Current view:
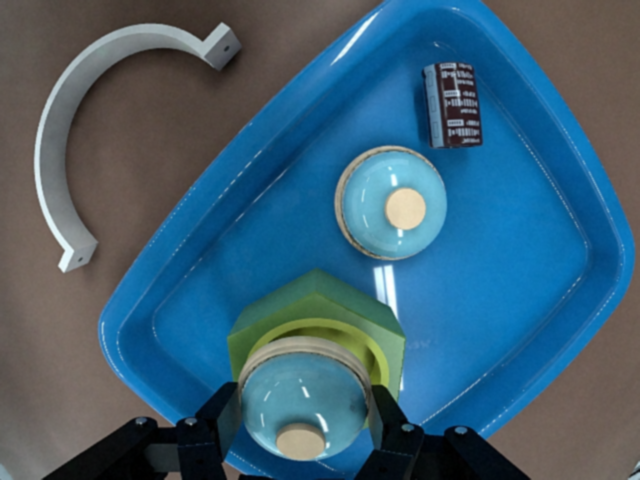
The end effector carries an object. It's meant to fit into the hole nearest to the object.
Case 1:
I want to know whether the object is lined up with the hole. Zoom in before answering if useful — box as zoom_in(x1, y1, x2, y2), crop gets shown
zoom_in(170, 170, 480, 480)
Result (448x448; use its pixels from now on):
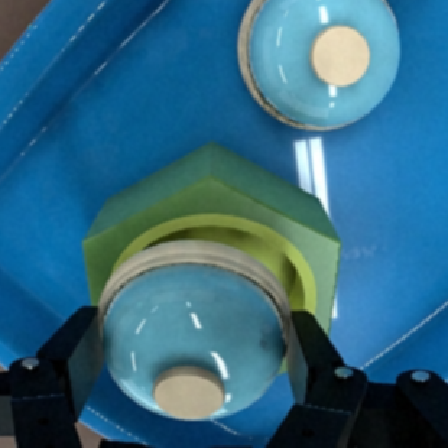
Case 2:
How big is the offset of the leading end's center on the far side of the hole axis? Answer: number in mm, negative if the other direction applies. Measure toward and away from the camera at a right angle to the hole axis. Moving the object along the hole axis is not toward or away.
-4
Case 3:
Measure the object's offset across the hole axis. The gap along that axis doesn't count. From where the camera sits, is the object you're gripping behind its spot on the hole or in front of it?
In front
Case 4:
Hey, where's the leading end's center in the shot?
[195, 319]
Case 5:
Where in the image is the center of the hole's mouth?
[211, 307]
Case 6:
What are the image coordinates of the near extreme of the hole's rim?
[217, 226]
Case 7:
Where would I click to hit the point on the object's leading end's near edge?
[199, 238]
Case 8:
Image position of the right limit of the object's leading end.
[289, 322]
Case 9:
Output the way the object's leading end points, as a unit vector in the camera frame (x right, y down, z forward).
[0.01, -0.19, 0.98]
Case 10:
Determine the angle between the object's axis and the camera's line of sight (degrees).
38°
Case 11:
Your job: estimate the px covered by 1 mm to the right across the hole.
2.6
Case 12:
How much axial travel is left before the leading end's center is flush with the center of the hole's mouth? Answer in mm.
14 mm
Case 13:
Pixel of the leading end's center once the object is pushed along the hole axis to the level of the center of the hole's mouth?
[196, 297]
